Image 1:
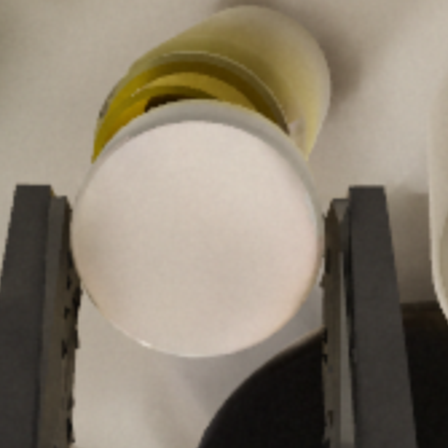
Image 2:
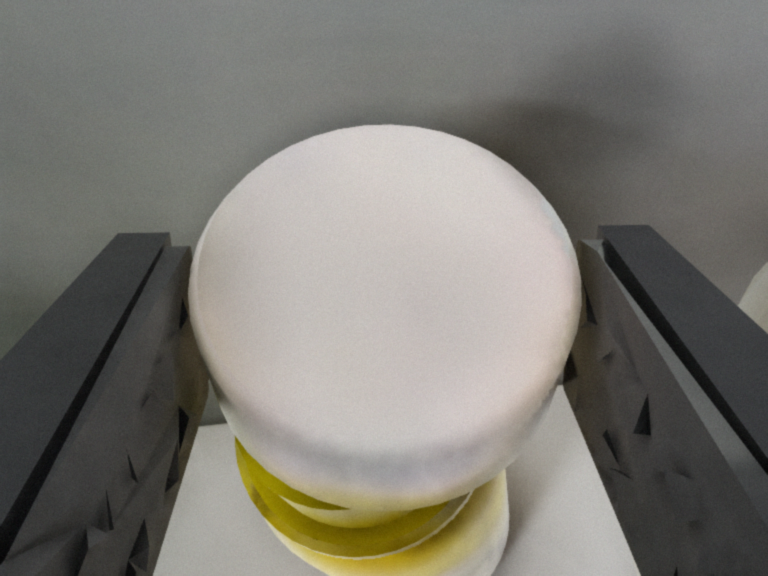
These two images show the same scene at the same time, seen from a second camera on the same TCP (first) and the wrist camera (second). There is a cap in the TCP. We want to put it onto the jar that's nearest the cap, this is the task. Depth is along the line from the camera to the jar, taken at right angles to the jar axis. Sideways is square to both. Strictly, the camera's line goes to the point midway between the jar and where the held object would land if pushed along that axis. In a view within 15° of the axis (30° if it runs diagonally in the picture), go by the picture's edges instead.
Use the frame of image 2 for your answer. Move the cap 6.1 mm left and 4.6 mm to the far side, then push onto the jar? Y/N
No. Swing the cap's tail end 10° left, pivoting on its leading end. Then make that move, and guide it straight on.
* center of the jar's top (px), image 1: (174, 170)
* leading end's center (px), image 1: (201, 215)
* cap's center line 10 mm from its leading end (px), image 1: (197, 233)
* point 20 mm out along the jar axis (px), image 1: (139, 209)
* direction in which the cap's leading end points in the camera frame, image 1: [0.07, -0.02, 1.00]
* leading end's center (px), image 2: (384, 346)
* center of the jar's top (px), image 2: (341, 392)
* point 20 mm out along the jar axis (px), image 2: (296, 319)
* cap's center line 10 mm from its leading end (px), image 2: (384, 289)
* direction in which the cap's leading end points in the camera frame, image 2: [0.00, 0.53, 0.85]
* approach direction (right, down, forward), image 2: [0.16, 0.45, 0.88]
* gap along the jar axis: 16.1 mm
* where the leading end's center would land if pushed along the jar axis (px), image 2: (407, 402)
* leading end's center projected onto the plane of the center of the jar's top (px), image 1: (224, 183)
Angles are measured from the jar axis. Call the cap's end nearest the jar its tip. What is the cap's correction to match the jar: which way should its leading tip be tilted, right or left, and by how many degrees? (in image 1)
Right, 9 degrees
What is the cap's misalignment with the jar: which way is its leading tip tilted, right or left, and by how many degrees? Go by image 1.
Left, 9 degrees
